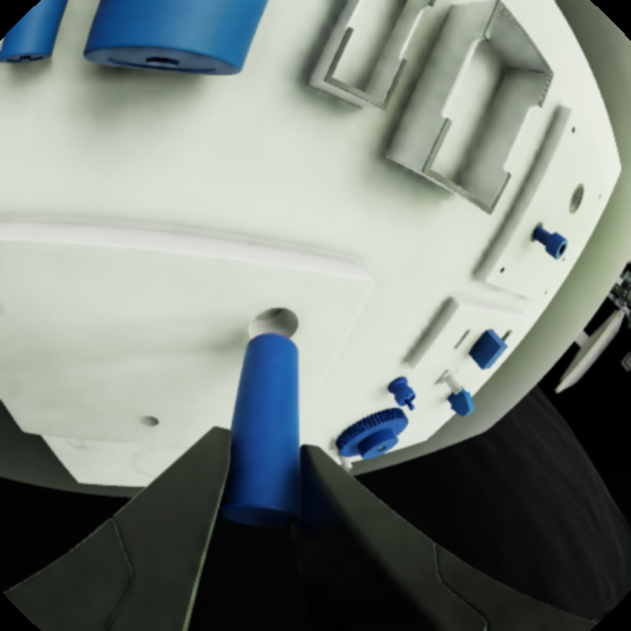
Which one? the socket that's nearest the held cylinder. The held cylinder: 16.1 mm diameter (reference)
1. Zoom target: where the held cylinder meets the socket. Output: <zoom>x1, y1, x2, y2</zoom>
<zoom>140, 280, 420, 560</zoom>
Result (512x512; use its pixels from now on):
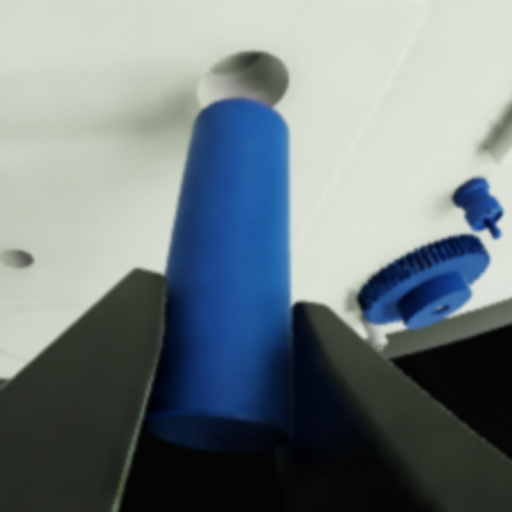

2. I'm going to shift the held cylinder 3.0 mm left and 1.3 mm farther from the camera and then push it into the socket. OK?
No. That move goes the wrong way. Tilt the held cylinder's back end 15.5° right and 9.8° farther from the camera, pivoting on its leading end. Move the held cylinder 3.0 mm right and 1.3 mm farther from the camera. Then slide it straight in.

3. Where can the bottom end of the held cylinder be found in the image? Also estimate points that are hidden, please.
(241, 134)

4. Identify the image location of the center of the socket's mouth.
(244, 88)

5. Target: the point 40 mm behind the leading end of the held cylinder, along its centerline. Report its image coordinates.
(221, 364)

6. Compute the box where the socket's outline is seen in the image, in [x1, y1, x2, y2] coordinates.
[198, 51, 288, 121]

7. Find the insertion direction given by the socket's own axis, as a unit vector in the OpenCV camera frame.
[-0.33, -0.63, 0.70]

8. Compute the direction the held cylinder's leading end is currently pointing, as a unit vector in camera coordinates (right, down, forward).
[-0.05, -0.57, 0.82]

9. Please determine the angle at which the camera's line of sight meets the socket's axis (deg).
44.6°

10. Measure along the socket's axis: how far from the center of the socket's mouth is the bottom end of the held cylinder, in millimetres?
11.3 mm

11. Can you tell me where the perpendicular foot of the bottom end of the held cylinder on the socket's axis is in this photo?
(259, 133)

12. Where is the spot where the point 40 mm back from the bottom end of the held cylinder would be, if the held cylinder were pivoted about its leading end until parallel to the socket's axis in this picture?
(322, 364)

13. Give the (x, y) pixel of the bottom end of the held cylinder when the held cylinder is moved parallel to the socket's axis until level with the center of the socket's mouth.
(226, 88)
